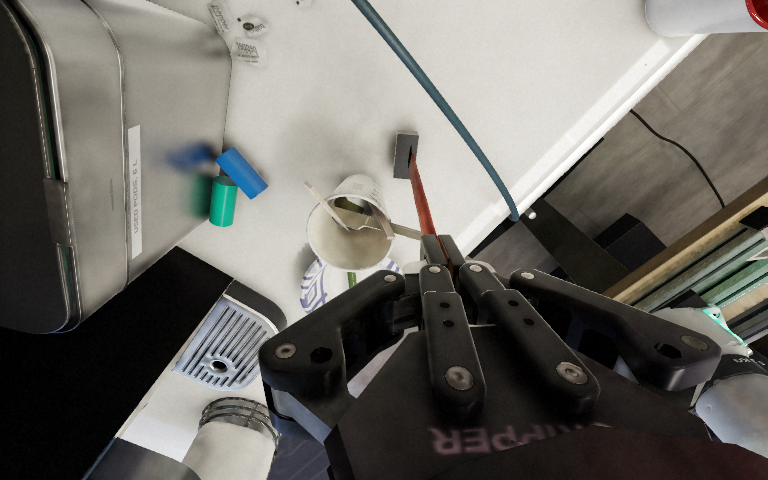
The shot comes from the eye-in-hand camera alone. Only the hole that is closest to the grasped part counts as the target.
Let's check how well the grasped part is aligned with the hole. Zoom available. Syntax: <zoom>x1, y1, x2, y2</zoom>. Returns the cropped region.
<zoom>360, 130, 460, 230</zoom>
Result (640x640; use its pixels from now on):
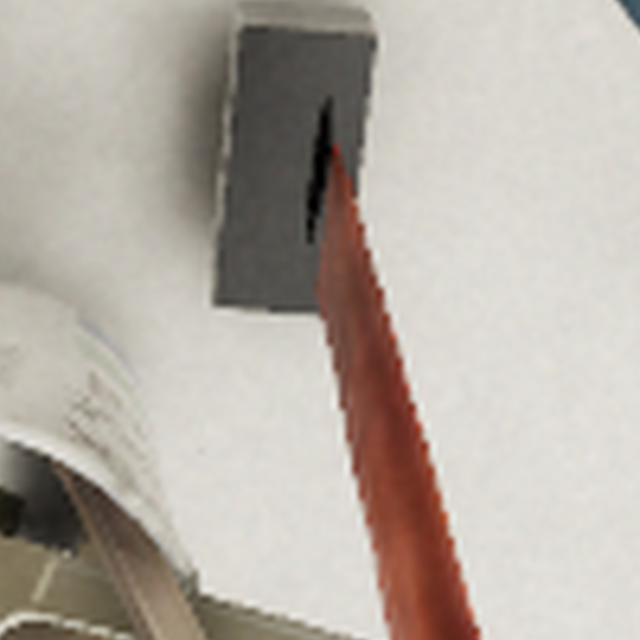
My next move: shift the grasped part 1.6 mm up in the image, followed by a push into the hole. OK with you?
Yes. It's already straight, so go ahead.
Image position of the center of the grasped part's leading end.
(326, 216)
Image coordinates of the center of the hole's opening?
(319, 173)
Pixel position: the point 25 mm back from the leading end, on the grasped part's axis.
(336, 255)
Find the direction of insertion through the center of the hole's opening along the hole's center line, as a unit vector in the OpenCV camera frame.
[0.02, -0.47, 0.88]
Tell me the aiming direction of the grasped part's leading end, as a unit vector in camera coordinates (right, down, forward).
[0.01, -0.46, 0.89]
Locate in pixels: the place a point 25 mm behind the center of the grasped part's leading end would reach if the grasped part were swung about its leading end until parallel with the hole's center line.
(334, 257)
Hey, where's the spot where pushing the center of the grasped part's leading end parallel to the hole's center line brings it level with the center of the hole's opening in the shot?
(319, 182)
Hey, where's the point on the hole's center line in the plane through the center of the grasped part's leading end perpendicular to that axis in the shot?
(327, 207)
